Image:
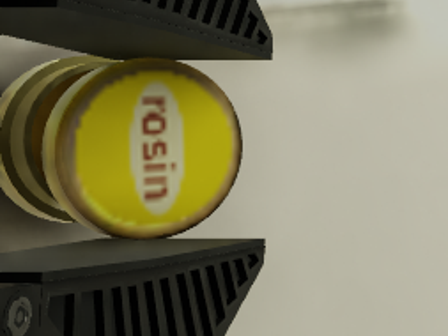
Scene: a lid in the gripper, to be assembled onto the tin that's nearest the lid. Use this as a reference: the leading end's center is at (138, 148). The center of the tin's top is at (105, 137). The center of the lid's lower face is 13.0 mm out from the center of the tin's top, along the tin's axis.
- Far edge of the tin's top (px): (181, 133)
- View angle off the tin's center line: 22°
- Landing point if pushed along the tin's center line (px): (107, 150)

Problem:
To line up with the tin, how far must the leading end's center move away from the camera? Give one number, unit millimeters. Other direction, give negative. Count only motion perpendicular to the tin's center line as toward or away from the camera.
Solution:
0

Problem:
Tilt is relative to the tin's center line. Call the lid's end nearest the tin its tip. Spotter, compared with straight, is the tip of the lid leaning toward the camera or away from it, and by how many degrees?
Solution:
Away from the camera, 4°

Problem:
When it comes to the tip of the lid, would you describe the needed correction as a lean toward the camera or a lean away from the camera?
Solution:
Toward
